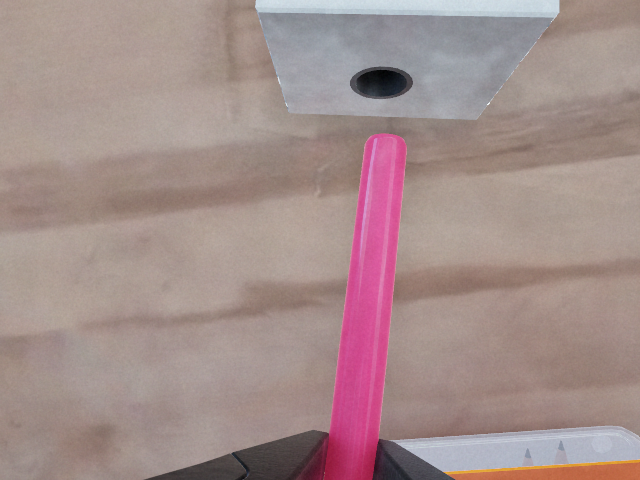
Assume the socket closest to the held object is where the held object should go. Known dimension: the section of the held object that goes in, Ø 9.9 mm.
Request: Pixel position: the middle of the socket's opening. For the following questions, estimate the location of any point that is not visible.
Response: (381, 84)
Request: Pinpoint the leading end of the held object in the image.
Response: (386, 140)
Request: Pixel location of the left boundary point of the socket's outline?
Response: (355, 84)
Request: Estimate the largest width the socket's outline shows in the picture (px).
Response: 52 px
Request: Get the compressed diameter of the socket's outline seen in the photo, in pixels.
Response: 27 px
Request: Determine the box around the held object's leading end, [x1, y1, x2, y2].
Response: [365, 132, 407, 147]
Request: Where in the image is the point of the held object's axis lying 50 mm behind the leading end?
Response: (361, 364)
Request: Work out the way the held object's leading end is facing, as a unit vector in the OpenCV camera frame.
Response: [0.12, -0.99, 0.10]
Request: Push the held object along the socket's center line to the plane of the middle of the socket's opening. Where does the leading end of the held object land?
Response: (389, 82)
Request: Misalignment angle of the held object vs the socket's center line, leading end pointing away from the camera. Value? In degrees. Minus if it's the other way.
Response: -1.0
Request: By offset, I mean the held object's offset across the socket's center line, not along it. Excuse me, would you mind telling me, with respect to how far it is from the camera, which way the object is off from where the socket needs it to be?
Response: Too near the camera
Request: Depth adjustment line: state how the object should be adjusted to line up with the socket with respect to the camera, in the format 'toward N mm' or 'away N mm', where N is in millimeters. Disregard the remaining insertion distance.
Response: away 0.8 mm
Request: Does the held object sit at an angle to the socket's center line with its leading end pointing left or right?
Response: Right
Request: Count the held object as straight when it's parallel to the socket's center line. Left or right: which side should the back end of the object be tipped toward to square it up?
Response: Right
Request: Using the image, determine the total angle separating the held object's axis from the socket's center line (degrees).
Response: 3.5°
